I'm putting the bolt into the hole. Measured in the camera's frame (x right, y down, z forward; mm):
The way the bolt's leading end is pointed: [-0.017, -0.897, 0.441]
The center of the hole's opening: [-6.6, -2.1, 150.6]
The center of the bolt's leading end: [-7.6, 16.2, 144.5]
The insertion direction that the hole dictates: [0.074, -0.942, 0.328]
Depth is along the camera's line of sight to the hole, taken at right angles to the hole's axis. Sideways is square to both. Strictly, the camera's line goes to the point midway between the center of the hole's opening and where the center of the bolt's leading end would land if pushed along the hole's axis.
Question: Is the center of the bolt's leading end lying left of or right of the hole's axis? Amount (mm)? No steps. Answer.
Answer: Right, 0.4 mm
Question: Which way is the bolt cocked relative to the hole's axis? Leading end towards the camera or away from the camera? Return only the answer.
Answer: Away
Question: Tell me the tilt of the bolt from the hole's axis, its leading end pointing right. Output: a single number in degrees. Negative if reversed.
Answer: -5
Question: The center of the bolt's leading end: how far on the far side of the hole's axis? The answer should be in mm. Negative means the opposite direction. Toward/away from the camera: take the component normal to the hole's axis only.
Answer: 0.2
